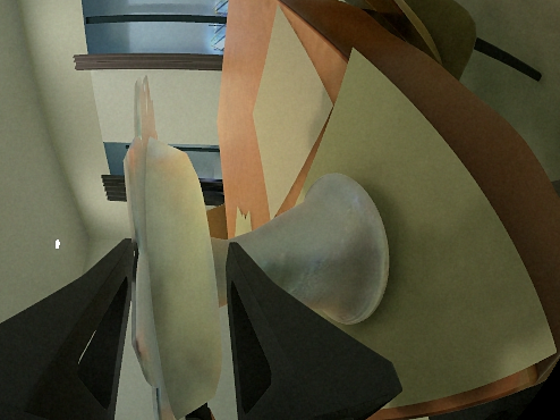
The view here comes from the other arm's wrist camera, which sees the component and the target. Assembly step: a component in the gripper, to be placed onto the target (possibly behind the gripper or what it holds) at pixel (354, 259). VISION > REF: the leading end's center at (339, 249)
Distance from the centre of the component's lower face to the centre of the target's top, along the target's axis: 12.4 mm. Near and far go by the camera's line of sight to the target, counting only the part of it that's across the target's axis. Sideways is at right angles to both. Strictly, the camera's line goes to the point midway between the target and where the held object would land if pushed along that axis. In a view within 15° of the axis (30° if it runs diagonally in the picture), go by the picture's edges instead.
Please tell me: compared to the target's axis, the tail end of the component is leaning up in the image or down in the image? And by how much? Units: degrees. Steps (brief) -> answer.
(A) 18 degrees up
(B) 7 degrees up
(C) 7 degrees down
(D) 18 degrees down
Leading end at (339, 249)
50 mm back along its center line: (291, 260)
If it were straight, that would be at (289, 253)
The difference has a component of 6.6 px down in the image
At about 1.13 px/mm, that's 6.6 / 1.13 = 5.8 mm
Its tail end leans asin(5.8 / 50) = 7° that way, so its leading end points up in the image
Final answer: C
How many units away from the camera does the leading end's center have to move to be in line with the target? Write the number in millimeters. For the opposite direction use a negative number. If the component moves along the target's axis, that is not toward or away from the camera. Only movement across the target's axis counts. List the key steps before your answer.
Leading end at (339, 249), target at (354, 259)
Gap along the axis ≈ 12.4 mm
Pushed straight on, it lands at (350, 248)
Its miss has a component of 3.9 px away from the camera
Scale that way ≈ 0.56 px/mm
Offset = 3.9 / 0.56 = 7.0 mm
Final answer: -7.0
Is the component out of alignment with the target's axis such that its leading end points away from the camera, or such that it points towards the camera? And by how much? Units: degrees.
away, 2 degrees
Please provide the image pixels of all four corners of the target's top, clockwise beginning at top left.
(351, 46), (557, 353), (319, 413), (285, 223)
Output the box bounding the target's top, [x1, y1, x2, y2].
[285, 46, 557, 413]
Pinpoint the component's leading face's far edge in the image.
(307, 254)
